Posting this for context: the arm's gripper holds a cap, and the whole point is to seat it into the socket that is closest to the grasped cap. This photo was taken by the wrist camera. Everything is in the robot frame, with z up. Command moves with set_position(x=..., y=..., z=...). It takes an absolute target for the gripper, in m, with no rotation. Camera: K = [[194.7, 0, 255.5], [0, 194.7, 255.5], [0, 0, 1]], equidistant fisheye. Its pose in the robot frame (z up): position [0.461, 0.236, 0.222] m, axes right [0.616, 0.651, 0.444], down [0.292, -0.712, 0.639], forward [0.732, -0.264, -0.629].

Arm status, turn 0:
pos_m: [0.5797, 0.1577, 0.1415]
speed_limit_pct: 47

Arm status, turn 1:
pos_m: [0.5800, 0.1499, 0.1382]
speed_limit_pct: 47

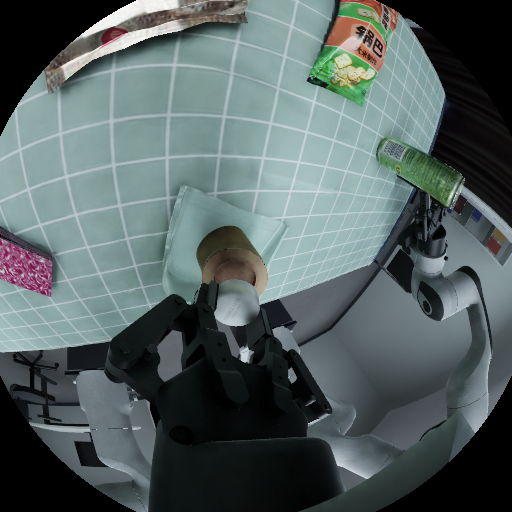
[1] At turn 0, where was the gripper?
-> [0.5797, 0.1577, 0.1415]

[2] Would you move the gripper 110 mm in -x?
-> set_position(x=0.4700, y=0.1499, z=0.1382)

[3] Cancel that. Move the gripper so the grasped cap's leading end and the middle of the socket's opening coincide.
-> set_position(x=0.5929, y=0.1505, z=0.1121)
